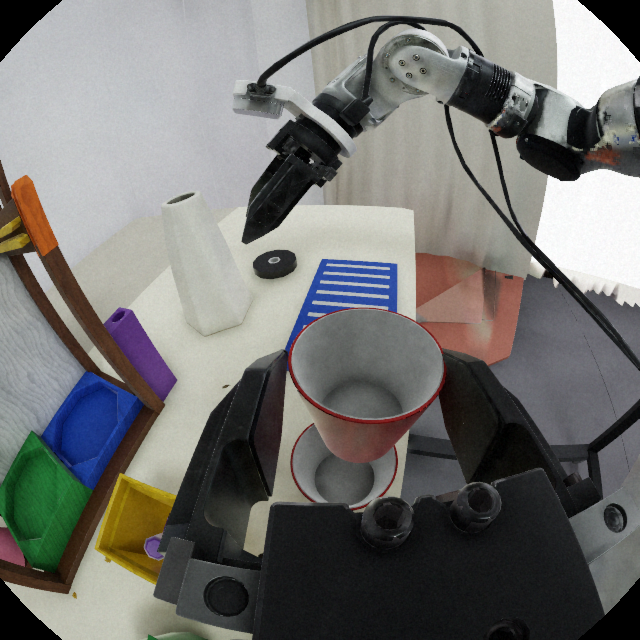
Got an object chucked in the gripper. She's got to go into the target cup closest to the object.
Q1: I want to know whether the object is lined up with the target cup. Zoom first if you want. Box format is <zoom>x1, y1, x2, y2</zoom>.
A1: <zoom>200, 330, 480, 610</zoom>
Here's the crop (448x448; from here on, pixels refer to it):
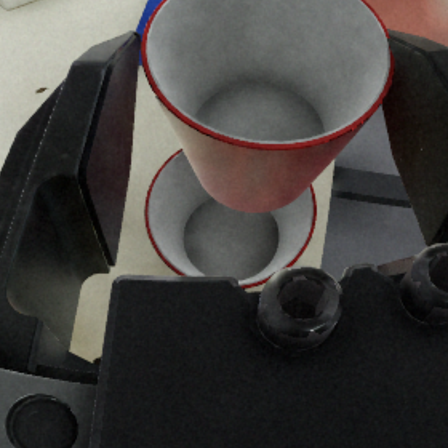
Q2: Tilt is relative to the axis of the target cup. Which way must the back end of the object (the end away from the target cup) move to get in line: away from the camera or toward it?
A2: Toward it
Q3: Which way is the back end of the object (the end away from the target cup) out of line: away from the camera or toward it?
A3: Away from the camera
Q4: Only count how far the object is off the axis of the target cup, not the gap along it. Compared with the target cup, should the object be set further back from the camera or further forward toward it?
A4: Further forward
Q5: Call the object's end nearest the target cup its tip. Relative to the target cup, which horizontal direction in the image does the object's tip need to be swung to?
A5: Right
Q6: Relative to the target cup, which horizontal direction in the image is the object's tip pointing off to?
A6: Left
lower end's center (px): [254, 158]
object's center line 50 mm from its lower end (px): [269, 38]
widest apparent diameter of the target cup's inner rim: 161 px
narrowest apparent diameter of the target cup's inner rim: 146 px
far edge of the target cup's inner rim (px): [234, 137]
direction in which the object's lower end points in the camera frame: [0.04, 0.79, 0.62]
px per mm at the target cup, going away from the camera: 2.9
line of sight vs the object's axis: 30°
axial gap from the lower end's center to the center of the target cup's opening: 15.7 mm
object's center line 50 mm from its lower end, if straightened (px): [262, 53]
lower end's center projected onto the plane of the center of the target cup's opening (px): [253, 179]
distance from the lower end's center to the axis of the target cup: 12.0 mm
